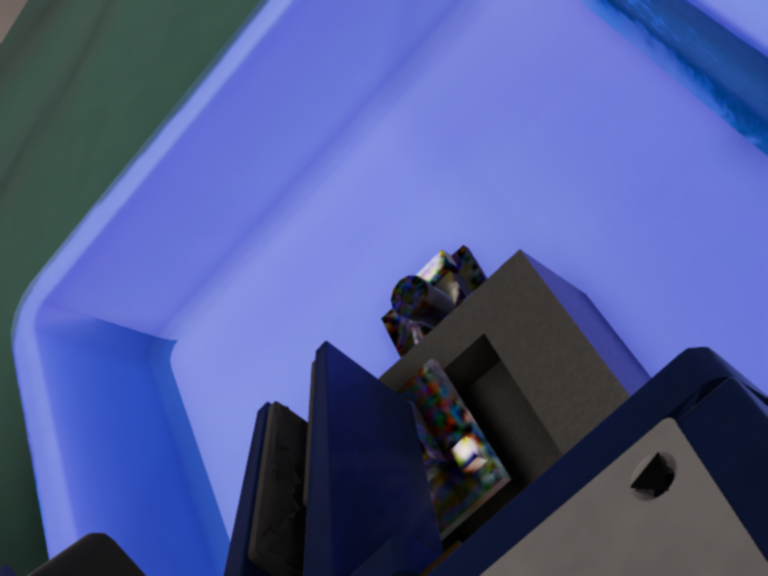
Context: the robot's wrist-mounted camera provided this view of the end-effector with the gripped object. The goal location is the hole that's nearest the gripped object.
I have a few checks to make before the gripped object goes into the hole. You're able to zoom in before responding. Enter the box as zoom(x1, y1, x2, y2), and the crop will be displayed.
zoom(260, 136, 700, 576)
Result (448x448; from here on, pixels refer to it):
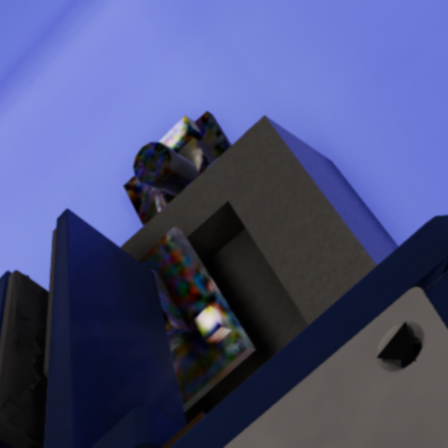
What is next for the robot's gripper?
Roll the gripped object 2° clockwise, as seen from its back end. Move the gripped object 0.0069 m toward the top of the picture and 0.0099 m to the near side. Then push it straight in.
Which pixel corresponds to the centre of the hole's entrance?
(205, 317)
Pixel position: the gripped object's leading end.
(162, 336)
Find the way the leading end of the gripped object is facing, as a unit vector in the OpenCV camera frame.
[0.63, 0.33, 0.70]
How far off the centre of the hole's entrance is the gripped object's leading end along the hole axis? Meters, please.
0.0014 m
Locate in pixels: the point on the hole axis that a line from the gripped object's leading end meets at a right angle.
(202, 316)
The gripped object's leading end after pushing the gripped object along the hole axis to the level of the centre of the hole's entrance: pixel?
(165, 336)
